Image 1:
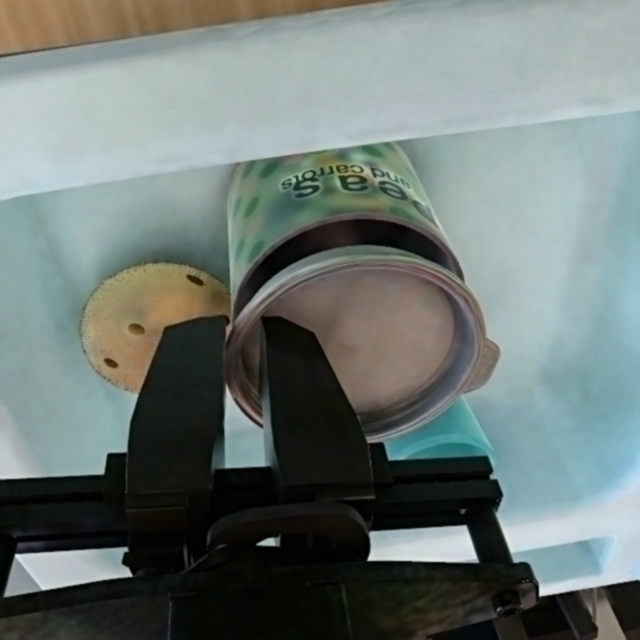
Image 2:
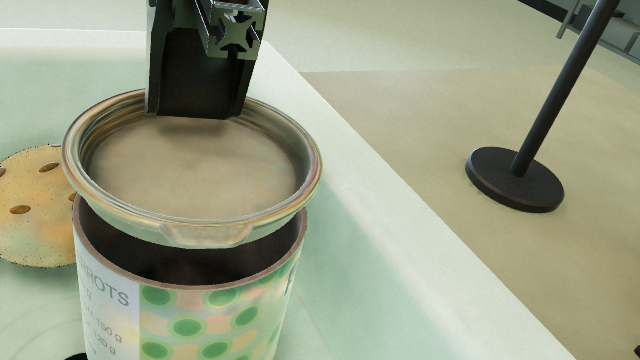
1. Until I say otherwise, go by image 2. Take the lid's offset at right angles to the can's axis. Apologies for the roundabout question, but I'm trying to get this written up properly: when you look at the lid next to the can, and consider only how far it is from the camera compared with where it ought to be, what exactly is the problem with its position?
It's too far from the camera
